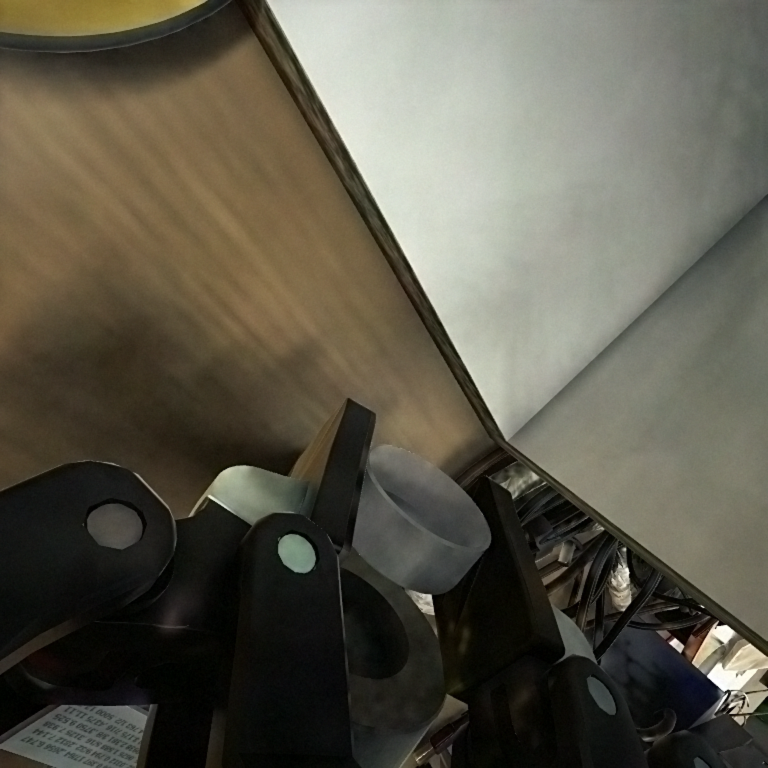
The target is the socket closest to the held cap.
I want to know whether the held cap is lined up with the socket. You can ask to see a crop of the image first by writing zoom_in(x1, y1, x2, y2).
zoom_in(190, 400, 510, 720)
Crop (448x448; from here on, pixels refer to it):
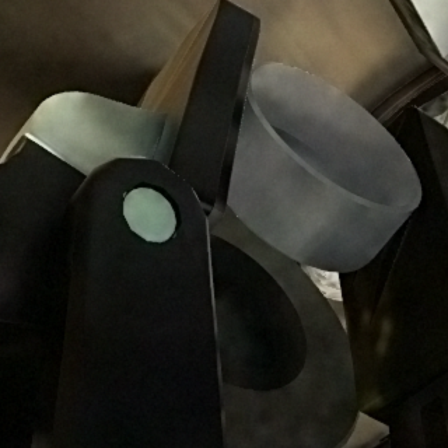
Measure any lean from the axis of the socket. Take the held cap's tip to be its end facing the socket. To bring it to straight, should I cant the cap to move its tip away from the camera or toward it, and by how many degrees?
Tip toward the camera, 6.3°
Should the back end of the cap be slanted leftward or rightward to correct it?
It should be slanted leftward.
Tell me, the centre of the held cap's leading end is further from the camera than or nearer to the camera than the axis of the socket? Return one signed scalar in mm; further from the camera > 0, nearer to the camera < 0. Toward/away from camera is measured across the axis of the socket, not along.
0
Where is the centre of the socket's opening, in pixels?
(219, 298)
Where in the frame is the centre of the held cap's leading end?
(287, 191)
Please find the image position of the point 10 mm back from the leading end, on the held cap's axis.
(328, 137)
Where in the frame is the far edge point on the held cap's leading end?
(312, 154)
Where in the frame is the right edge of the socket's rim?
(304, 363)
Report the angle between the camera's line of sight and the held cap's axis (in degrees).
61.0°
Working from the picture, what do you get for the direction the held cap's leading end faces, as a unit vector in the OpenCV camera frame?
[-0.54, 0.80, 0.27]
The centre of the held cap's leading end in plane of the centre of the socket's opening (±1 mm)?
no
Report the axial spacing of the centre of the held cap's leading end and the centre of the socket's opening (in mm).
19 mm
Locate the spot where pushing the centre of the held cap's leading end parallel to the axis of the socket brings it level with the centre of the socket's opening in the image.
(219, 296)
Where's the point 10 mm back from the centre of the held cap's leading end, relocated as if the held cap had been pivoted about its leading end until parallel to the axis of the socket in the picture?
(326, 132)
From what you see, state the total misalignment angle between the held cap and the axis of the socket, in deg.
7.4°
